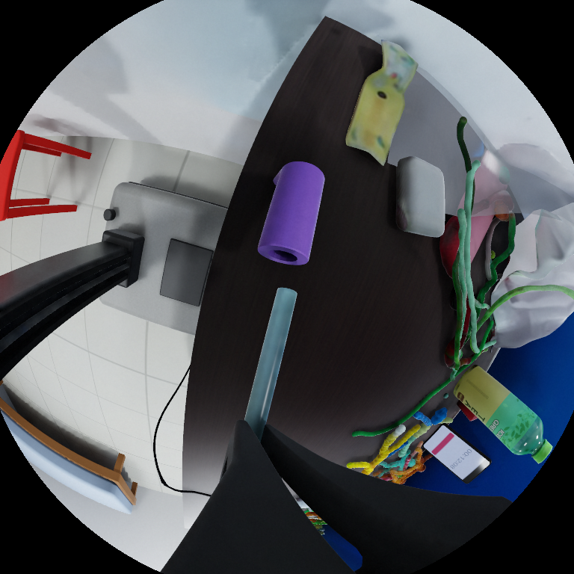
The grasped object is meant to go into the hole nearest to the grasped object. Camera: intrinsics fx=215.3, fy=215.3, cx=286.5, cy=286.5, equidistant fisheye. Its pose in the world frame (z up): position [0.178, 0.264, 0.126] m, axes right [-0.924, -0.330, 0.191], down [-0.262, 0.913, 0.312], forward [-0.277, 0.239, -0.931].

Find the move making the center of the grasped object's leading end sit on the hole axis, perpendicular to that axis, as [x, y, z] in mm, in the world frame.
[5.1, -0.2, 0.4]
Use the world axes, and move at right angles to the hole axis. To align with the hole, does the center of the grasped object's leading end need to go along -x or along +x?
+x
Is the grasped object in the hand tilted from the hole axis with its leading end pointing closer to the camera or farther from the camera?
farther
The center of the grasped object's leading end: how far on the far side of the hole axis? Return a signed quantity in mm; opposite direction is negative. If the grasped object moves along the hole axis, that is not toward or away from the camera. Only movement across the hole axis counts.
2
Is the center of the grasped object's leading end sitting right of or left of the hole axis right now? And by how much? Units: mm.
right, 5 mm
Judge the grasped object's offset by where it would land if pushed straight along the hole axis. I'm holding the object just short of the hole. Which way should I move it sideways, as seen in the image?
Left.
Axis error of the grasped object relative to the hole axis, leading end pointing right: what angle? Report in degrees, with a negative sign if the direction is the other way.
1
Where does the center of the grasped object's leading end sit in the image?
(287, 291)
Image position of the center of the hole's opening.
(282, 256)
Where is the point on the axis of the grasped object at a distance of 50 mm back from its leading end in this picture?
(254, 422)
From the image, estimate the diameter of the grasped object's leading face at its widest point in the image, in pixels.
20 px
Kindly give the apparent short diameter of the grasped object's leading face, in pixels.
6 px
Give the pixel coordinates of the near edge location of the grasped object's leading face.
(288, 288)
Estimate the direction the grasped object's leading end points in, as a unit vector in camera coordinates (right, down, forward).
[0.23, -0.92, 0.33]
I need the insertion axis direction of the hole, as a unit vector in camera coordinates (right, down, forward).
[0.22, -0.96, 0.17]
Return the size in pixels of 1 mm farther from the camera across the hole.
0.8
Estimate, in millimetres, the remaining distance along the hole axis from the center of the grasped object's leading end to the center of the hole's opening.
13 mm
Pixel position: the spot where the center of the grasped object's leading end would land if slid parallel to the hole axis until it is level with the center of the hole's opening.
(294, 260)
